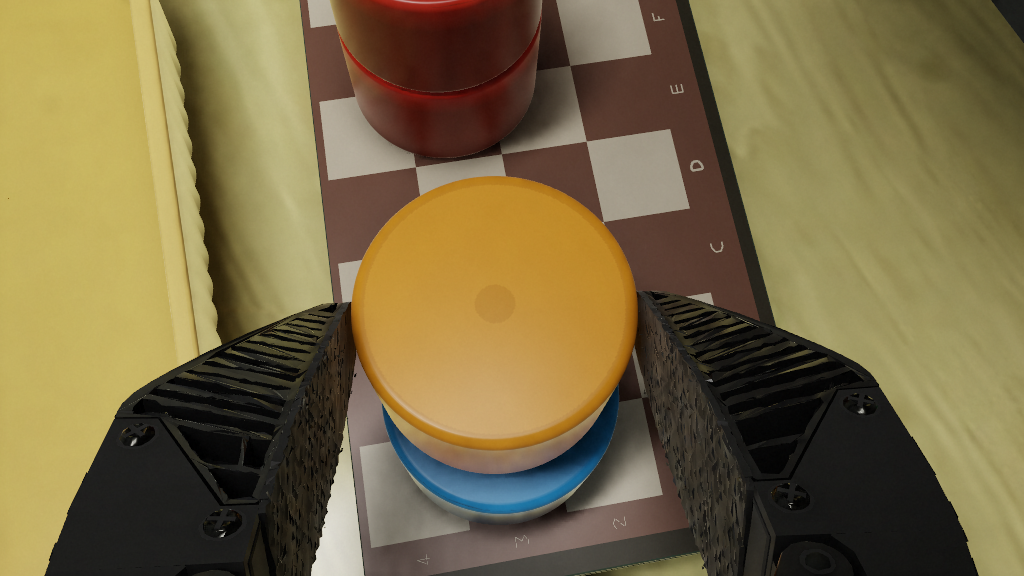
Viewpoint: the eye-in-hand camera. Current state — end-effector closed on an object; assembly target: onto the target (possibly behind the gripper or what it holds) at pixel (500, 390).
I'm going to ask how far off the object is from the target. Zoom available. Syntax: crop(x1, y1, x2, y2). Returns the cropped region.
crop(170, 66, 680, 576)
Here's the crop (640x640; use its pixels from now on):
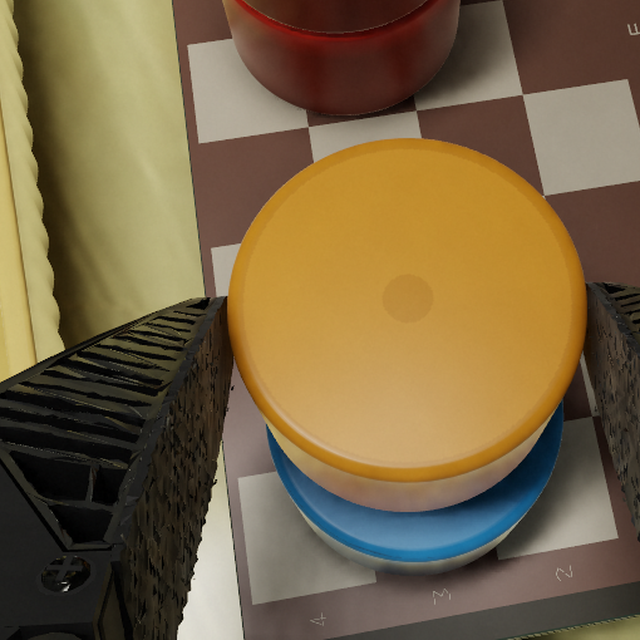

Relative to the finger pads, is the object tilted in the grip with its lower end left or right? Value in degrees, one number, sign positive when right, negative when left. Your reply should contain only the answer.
0

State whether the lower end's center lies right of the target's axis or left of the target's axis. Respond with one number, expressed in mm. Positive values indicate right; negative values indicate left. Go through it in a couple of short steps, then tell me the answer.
Lower end at (407, 361), target at (415, 407)
Gap along the axis ≈ 4.2 mm
Pushed straight on, it lands at (407, 366)
Its miss has a component of 8.4 px left
Scale that way ≈ 5.51 px/mm
Offset = 8.4 / 5.51 = 1.5 mm
So: -1.5

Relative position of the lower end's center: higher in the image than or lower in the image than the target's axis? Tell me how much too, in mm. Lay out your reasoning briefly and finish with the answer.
Lower end at (407, 361), target at (415, 407)
Gap along the axis ≈ 4.2 mm
Pushed straight on, it lands at (407, 366)
Its miss has a component of 40.0 px up in the image
Scale that way ≈ 5.38 px/mm
Offset = 40.0 / 5.38 = 7.4 mm
So: Higher, 7.4 mm

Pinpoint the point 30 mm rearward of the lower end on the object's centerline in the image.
(407, 311)

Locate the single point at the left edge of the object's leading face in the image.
(256, 360)

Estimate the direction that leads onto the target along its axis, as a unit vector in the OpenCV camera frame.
[-0.02, 0.32, 0.95]

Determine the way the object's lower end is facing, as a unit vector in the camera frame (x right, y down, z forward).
[-0.02, 0.32, 0.95]

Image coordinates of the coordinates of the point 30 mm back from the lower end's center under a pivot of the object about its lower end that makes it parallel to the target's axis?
(408, 312)

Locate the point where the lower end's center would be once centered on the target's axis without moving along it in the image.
(415, 401)
